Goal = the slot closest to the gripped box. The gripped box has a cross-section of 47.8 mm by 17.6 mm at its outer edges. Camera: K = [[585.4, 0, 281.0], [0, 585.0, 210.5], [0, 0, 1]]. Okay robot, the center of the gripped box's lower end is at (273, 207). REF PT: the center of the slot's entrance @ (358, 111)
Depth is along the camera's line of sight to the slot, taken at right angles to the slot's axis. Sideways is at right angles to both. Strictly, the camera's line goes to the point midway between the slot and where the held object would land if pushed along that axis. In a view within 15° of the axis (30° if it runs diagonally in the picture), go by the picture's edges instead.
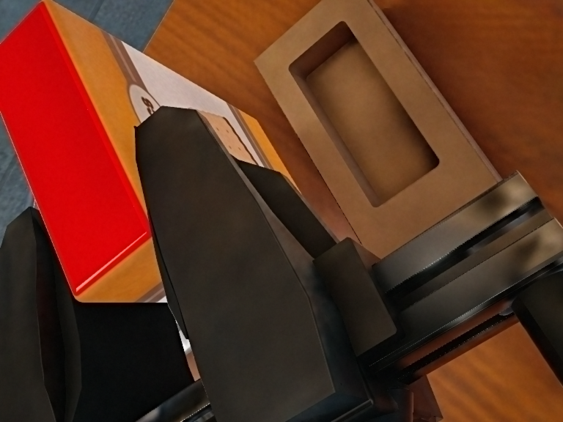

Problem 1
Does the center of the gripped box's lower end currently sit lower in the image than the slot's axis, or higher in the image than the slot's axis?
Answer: lower

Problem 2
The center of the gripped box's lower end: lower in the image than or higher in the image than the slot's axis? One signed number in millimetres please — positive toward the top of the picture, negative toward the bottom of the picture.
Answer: -32

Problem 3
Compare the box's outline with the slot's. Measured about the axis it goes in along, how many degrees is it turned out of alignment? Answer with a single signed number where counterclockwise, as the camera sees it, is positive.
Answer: +2 degrees

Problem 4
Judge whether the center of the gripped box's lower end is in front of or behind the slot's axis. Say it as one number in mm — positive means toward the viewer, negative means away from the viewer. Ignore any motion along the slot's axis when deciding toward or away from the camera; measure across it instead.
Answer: -5

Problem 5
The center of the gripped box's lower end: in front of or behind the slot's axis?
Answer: behind

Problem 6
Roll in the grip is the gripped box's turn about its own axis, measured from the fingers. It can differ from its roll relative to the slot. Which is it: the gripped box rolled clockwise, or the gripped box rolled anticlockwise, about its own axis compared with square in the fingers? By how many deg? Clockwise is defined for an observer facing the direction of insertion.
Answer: anticlockwise, 1°

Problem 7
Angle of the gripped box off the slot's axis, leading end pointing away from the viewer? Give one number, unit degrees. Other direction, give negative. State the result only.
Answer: 1

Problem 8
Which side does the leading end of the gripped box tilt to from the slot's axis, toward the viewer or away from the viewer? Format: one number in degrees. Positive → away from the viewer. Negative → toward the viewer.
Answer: 1

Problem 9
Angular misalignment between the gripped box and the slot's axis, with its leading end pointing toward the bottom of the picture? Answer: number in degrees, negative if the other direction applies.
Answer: 4

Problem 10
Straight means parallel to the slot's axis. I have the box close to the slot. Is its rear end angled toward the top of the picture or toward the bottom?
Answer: Top
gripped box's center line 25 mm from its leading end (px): (223, 191)
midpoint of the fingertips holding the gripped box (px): (144, 195)
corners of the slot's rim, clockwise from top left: (286, 67), (343, 18), (441, 163), (374, 209)
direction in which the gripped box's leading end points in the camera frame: [0.44, 0.14, 0.89]
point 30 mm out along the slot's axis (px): (310, 81)
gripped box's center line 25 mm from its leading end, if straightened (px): (218, 197)
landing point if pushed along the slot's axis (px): (303, 213)
